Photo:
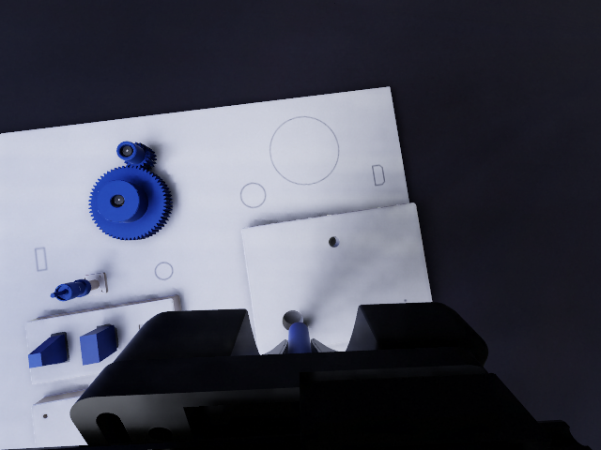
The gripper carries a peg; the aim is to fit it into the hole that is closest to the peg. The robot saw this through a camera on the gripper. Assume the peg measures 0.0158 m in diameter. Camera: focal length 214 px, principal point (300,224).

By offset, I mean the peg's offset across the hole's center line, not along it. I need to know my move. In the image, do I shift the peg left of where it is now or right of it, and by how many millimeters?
Left of it, 4.3 mm
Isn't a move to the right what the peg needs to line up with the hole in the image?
No
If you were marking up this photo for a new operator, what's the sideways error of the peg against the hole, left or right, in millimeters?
Right, 4.3 mm
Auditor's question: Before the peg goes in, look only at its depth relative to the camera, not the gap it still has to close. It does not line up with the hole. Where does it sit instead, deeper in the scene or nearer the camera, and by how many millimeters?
Deeper in the scene, 6.0 mm
